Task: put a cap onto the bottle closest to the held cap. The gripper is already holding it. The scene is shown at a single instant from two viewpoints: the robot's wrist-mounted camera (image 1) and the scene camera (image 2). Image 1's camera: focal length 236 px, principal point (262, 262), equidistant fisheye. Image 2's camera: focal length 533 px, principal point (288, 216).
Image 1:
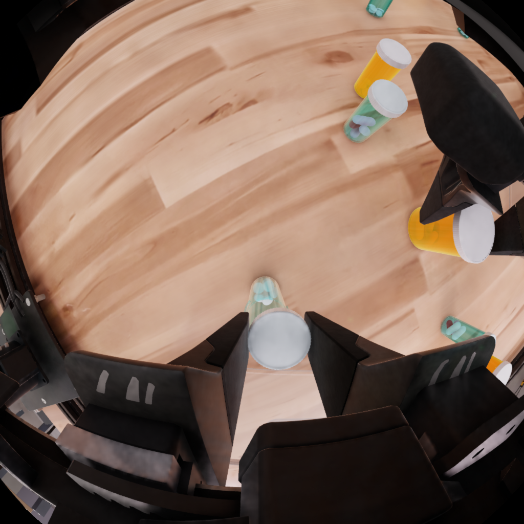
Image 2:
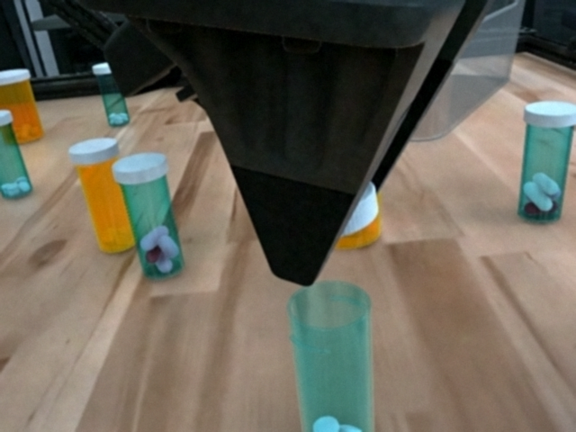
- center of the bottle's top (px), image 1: (266, 318)
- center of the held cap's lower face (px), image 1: (278, 336)
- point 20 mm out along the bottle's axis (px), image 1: (267, 334)
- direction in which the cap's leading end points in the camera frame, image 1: [0.01, -0.02, 1.00]
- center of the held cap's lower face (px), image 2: (327, 217)
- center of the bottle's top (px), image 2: (328, 303)
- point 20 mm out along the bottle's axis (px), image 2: (323, 239)
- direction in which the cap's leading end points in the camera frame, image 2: [0.20, 0.89, 0.40]
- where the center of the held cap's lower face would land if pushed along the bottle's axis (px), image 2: (332, 294)
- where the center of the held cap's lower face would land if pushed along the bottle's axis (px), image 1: (275, 317)

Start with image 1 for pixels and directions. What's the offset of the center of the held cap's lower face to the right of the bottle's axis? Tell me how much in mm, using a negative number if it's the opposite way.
+4.5

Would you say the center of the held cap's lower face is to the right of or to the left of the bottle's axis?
right

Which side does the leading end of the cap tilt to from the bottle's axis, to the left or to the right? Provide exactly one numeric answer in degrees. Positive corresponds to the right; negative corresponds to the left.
0

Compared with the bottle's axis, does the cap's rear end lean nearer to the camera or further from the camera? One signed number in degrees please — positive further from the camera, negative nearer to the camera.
-6

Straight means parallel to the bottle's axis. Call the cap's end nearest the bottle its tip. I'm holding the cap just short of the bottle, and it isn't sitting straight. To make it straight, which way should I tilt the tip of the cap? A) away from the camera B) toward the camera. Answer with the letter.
B

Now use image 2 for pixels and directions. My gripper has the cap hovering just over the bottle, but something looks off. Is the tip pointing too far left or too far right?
Too far right.

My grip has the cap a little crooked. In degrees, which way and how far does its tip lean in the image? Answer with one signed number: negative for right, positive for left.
-6°

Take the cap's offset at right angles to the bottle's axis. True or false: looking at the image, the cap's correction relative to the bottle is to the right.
False
